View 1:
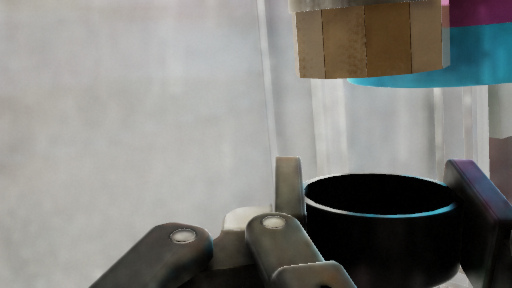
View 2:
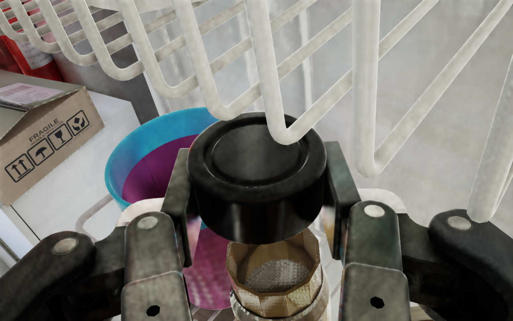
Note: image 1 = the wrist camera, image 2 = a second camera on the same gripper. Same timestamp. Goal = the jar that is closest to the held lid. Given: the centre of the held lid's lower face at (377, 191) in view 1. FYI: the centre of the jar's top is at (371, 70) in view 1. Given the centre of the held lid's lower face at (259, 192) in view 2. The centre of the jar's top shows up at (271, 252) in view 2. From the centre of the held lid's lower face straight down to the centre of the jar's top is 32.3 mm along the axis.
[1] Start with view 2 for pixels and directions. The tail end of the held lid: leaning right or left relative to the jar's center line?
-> right
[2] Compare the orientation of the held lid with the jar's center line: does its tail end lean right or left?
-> right
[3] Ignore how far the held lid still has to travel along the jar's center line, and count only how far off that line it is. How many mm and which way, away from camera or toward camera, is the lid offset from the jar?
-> 1.8 mm away from the camera.
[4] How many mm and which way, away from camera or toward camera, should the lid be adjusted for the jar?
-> 1.8 mm toward the camera.
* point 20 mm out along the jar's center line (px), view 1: (374, 148)
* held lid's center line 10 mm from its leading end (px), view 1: (376, 227)
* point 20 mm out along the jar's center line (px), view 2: (265, 220)
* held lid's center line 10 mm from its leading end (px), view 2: (257, 171)
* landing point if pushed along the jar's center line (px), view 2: (270, 249)
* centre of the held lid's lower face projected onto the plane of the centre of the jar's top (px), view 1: (372, 69)
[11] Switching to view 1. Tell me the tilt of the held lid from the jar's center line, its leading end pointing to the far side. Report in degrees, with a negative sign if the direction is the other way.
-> 1
